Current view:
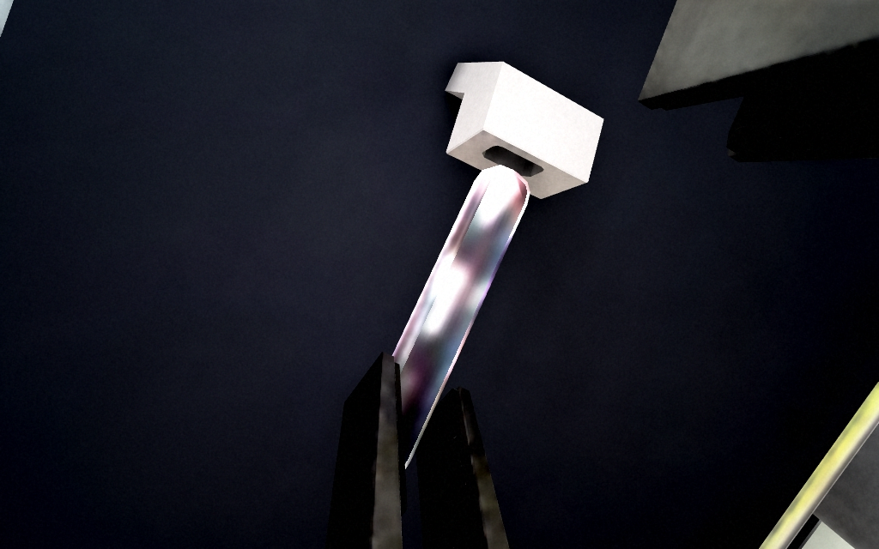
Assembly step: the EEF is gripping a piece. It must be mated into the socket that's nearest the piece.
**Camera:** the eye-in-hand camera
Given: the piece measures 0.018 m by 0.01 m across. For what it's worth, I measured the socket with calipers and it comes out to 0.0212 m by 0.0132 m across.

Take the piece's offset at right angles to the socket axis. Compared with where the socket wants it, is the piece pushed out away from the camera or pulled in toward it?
Pulled in
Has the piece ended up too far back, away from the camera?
No
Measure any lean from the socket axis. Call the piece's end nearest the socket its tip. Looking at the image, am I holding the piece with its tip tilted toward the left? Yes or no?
No
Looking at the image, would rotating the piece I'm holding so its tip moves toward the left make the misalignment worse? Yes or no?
No
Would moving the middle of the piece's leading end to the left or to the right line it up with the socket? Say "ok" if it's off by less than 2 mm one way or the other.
ok
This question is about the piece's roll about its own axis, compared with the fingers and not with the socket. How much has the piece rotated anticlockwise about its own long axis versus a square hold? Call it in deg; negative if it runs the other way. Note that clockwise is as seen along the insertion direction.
0
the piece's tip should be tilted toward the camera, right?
no
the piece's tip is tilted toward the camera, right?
yes
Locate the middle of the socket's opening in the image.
(512, 162)
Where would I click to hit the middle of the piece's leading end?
(510, 172)
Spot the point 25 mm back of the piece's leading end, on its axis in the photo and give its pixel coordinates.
(479, 239)
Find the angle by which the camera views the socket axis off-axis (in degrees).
65°
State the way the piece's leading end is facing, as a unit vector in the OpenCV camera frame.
[0.42, -0.90, 0.14]
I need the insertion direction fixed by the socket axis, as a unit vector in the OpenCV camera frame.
[0.28, -0.93, 0.22]
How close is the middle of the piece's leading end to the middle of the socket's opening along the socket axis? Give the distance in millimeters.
10 mm
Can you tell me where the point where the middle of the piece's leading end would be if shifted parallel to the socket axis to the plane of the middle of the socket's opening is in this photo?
(518, 145)
